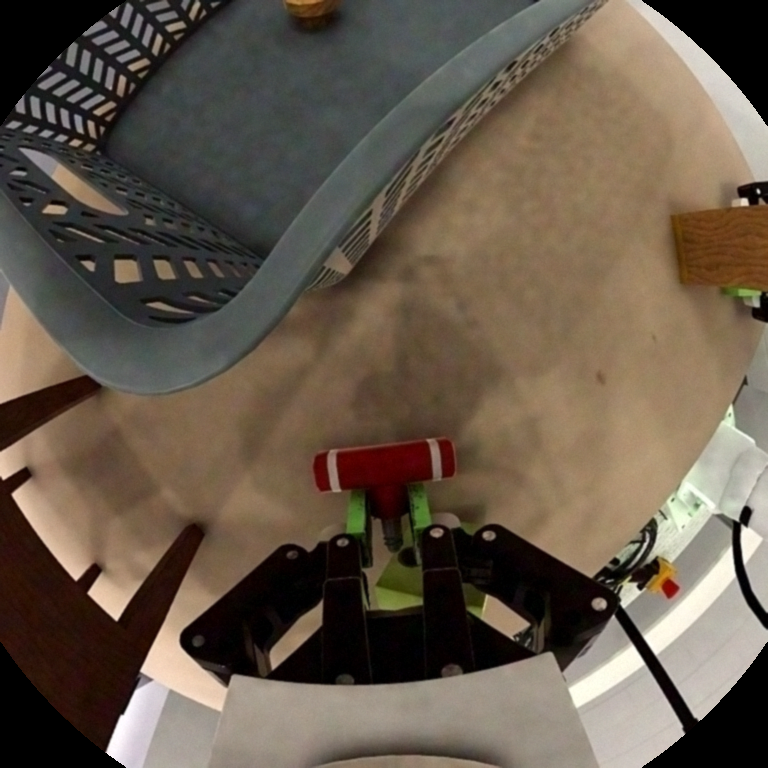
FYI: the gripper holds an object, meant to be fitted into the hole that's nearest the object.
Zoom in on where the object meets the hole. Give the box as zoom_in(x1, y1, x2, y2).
zoom_in(340, 480, 470, 610)
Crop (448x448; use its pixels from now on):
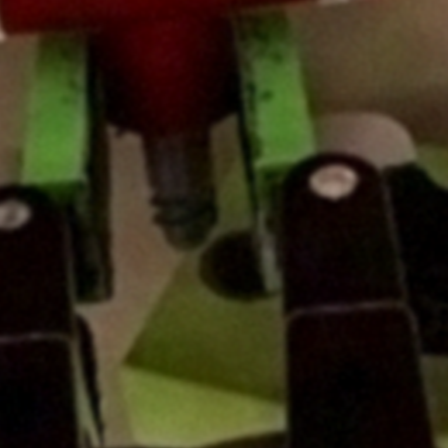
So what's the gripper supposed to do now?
Tilt the object's tail end 13.6° towards the camera, pivoting on its leading end. Move the object 9.0 mm right and 5.9 mm away from the camera. Then slide it straight in.
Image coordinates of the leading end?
(188, 243)
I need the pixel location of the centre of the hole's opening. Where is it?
(250, 264)
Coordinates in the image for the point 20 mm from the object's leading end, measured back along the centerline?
(174, 127)
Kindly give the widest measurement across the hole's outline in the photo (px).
85 px
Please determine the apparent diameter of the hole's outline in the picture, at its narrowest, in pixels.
59 px
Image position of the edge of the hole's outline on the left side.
(207, 268)
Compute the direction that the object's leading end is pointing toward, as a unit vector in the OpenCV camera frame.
[0.11, 0.99, 0.04]
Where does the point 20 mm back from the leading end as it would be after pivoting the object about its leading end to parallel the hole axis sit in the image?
(175, 145)
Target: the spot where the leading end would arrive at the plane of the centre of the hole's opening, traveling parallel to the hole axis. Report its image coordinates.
(195, 296)
